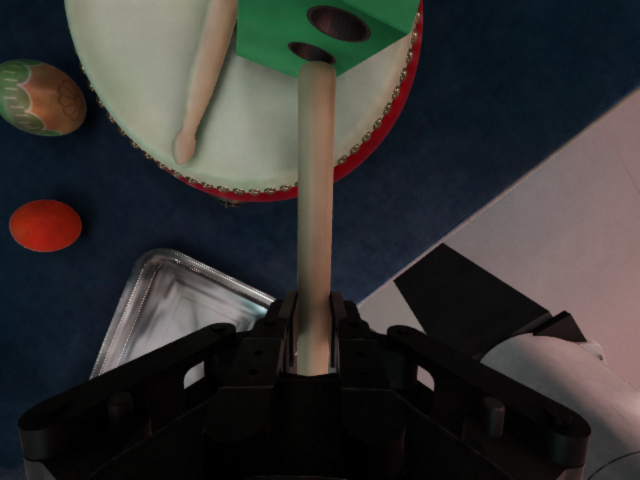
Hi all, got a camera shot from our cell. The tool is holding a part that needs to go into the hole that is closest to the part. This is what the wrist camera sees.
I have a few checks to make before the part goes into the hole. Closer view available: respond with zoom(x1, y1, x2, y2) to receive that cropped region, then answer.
zoom(200, 10, 410, 220)
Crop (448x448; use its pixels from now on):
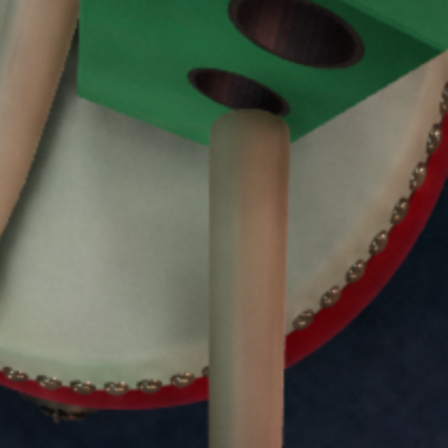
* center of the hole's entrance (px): (239, 94)
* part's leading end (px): (250, 117)
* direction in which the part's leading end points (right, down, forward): [0.02, -0.98, -0.21]
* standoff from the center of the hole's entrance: 4.4 mm
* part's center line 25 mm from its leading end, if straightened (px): (218, 243)
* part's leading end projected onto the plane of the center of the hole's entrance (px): (256, 94)
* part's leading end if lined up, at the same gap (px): (233, 117)
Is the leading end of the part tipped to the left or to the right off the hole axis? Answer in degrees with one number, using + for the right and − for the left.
-14.6
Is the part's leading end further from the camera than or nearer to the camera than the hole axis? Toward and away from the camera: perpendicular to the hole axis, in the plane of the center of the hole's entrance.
nearer
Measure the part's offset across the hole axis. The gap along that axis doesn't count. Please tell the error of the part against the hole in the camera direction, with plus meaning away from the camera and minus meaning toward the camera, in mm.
-3.7 mm
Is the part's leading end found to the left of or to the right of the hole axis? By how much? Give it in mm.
right, 3.3 mm
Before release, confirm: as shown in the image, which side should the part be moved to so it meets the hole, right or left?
Left
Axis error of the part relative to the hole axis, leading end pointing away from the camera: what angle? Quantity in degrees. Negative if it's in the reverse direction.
3.4
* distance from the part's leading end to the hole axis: 5.0 mm
